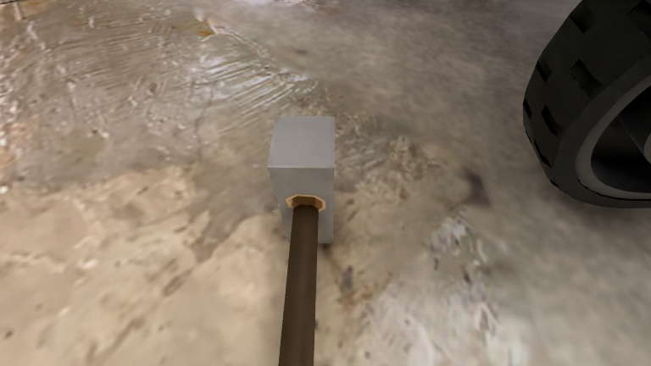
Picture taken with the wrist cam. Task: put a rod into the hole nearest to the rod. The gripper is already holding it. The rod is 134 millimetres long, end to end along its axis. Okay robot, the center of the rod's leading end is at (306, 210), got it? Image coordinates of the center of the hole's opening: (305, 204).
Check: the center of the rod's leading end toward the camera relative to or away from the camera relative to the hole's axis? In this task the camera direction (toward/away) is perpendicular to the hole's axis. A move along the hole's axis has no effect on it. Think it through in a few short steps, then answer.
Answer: Leading end at (306, 210), hole at (305, 204)
Gap along the axis ≈ 0.4 mm
Pushed straight in, it lands at (306, 209)
Its miss has a component of 5.6 px away from the camera
Scale that way ≈ 1.13 px/mm
Offset = 5.6 / 1.13 = 5.0 mm
So: Away

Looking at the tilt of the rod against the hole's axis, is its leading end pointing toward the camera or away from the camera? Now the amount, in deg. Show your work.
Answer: If it were straight, the rod would be seen about 61° from end-on
It's seen about 57° from end-on
Its back end leans 61 - 57 = 4° toward the camera, so its leading end points away from the camera
So: Away, 4°

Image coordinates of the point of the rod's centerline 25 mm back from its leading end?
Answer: (302, 263)

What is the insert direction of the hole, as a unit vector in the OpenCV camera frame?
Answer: [0.03, -0.82, 0.56]

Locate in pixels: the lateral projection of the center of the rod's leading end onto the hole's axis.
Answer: (305, 204)

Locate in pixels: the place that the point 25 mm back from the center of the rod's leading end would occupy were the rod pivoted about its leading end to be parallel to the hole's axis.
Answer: (302, 264)
